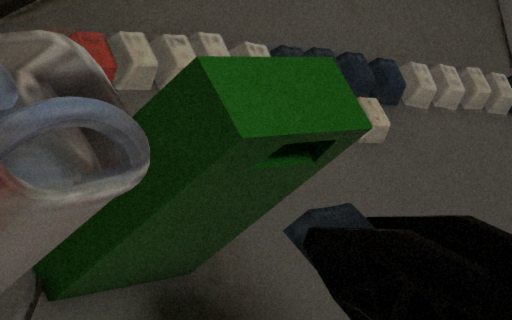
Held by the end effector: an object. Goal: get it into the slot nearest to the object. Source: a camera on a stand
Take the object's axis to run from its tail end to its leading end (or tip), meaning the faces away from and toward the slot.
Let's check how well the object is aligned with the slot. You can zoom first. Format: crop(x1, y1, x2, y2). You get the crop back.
crop(210, 90, 390, 270)
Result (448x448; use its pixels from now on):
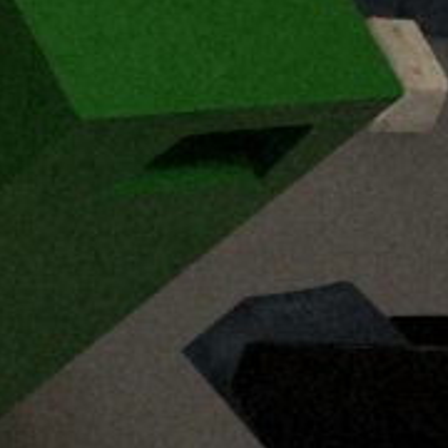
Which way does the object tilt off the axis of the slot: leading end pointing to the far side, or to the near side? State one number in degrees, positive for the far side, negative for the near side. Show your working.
Leading end at [271, 309]
10 mm back along its center line: [326, 374]
If it were straight, that would be at [314, 385]
The difference has a component of 1.9 px to the near side
At about 1.86 px/mm, that's 1.9 / 1.86 = 1.0 mm
Its tail end leans asin(1.0 / 10) = 6° that way, so its leading end points to the far side
=> 6
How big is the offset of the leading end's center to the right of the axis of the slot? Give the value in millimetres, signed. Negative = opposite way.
-3.0
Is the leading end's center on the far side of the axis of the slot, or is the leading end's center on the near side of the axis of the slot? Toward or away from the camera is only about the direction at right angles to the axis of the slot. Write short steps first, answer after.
Leading end at [271, 309], slot at [217, 159]
Gap along the axis ≈ 15.0 mm
Pushed straight in, it lands at [209, 198]
Its miss has a component of 30.2 px to the far side
Scale that way ≈ 2.43 px/mm
Offset = 30.2 / 2.43 = 12.4 mm
=> far side
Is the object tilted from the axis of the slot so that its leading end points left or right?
left
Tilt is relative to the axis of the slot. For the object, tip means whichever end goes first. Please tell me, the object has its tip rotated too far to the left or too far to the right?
Too far to the left.
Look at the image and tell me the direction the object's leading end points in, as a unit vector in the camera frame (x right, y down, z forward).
[-0.59, -0.71, 0.38]
